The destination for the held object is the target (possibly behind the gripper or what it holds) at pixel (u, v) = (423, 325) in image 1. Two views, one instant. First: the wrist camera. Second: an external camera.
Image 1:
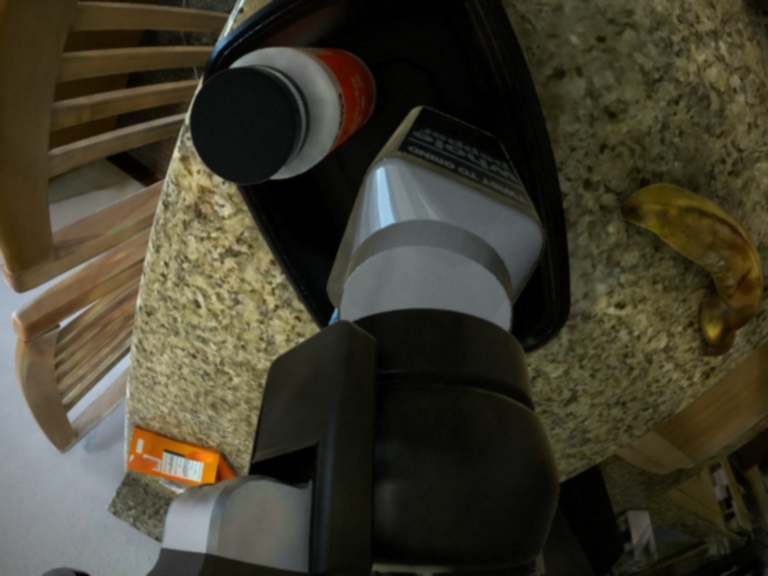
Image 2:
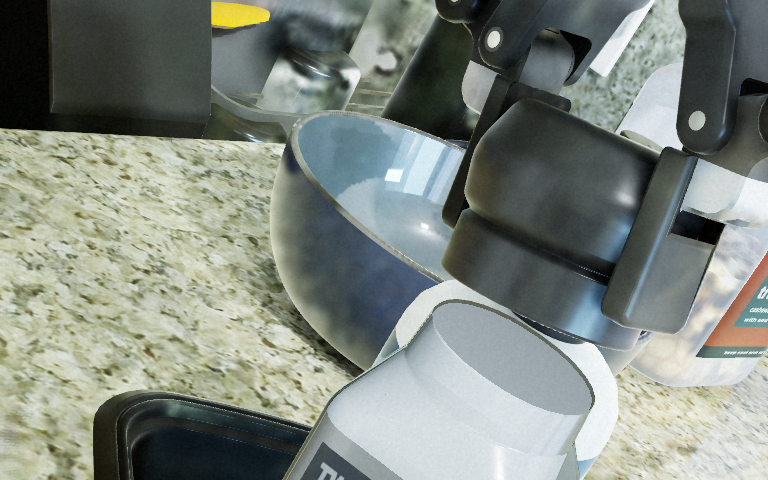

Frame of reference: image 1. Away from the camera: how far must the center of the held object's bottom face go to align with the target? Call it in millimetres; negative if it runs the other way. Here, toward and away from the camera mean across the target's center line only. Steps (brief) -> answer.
Image 1: leading end at [420, 374], target at [423, 325]
Image 2: leading end at [535, 306], target at [514, 354]
Let g be the gap along the axis, d the offset away from image 1's camera, and s the offset to the right in image 1
s ≈ 0.9 mm
In image 1 it looks 11.1 mm out along the axis: 0.63 g + 0.78 d - 0.01 s = 11.1
In image 2 it looks 11.6 mm out along the axis: 0.93 g + 0.36 d - 0.06 s = 11.6
Solving: g = 10.2 mm, d = 6.0 mm
So: -6.0
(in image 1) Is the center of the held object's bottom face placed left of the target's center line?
no
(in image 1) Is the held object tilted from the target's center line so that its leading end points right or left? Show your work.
Leading end at [420, 374]
30 mm back along its center line: [418, 506]
If it were straight, that would be at [404, 494]
The difference has a component of 16.8 px right
At about 5.53 px/mm, that's 16.8 / 5.53 = 3.0 mm
Its rear end leans asin(3.0 / 30) = 6° that way, so its leading end points left
So: left
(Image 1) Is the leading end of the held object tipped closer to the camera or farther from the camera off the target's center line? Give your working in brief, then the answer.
If it were straight, the held object would be seen about 46° from end-on
It's seen about 59° from end-on
Its rear end leans 59 - 46 = 13° farther from the camera, so its leading end points closer to the camera
So: closer
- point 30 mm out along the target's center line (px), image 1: [408, 429]
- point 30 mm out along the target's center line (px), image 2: [583, 245]
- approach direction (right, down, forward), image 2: [-0.47, 0.81, 0.35]
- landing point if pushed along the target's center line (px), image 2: [512, 342]
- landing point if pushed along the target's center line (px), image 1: [424, 344]
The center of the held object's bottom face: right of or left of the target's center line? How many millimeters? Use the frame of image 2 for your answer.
1.9 mm left
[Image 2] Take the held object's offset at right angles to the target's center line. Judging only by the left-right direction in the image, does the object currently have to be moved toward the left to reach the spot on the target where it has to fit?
No
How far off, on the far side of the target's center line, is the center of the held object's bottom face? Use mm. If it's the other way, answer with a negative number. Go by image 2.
5.7
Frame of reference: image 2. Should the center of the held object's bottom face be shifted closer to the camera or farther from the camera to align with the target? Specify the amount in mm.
5.7 mm closer
